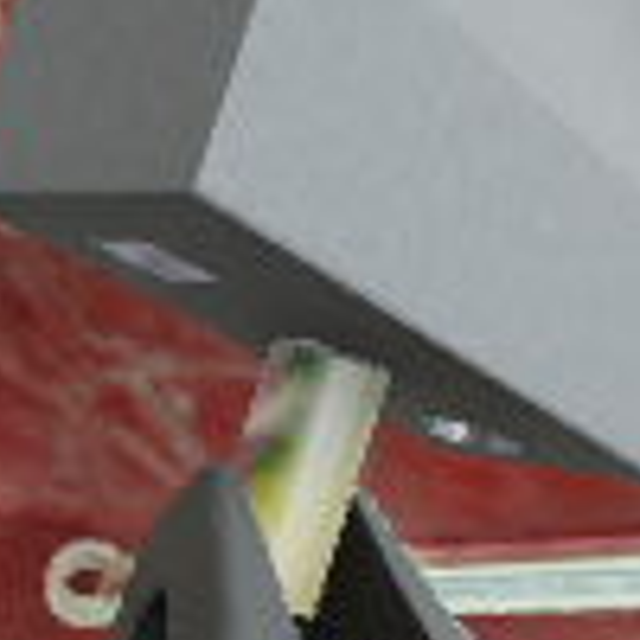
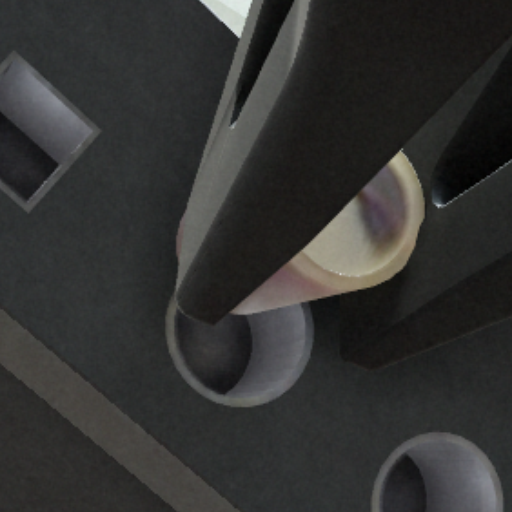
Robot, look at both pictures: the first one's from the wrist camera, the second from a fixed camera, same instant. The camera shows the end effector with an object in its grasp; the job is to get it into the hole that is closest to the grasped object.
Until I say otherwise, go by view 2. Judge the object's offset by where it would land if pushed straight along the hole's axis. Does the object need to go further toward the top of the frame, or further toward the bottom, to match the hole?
Further toward the bottom

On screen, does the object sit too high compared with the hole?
Yes

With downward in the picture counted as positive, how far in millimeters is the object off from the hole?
-8 mm
